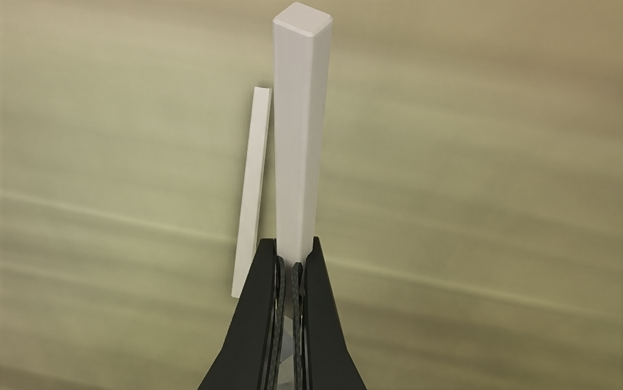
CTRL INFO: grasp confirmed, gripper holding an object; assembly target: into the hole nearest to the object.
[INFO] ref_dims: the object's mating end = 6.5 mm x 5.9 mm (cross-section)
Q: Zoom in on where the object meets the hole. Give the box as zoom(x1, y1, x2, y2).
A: zoom(190, 170, 410, 390)
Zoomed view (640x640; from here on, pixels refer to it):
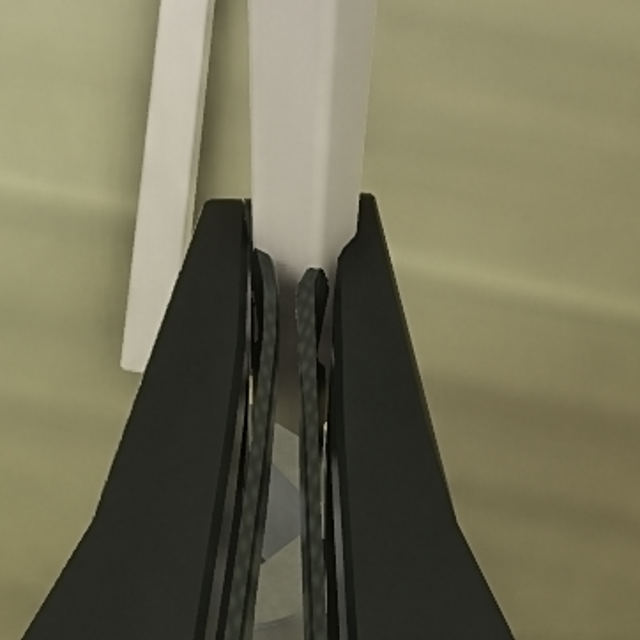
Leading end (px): (298, 404)
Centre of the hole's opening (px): (244, 508)
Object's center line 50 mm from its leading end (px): (312, 24)
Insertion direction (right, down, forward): [-0.05, 0.70, 0.71]
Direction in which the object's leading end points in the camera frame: [-0.04, 0.66, 0.75]
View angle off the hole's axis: 30 degrees
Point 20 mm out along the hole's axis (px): (245, 400)
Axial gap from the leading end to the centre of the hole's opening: 28.8 mm
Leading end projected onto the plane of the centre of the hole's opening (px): (290, 563)

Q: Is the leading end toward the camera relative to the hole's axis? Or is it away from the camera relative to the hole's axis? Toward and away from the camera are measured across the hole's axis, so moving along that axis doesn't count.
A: Toward

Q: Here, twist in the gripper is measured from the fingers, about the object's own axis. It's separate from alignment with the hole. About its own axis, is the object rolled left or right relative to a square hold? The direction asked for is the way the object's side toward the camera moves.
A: Left

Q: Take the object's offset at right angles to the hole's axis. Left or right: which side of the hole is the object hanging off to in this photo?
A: right

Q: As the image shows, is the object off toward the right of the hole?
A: Yes

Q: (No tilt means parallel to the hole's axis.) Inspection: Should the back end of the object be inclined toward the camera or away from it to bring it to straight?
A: The back end should be inclined 3° away from the camera.

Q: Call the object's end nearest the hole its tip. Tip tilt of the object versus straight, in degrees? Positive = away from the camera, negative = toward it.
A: +3°

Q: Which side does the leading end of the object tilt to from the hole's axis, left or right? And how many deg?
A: 0 degrees

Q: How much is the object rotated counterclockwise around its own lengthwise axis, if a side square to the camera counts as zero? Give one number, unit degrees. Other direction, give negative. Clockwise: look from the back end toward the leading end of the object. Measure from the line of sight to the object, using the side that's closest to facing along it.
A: -32

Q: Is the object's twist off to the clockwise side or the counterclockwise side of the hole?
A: counterclockwise
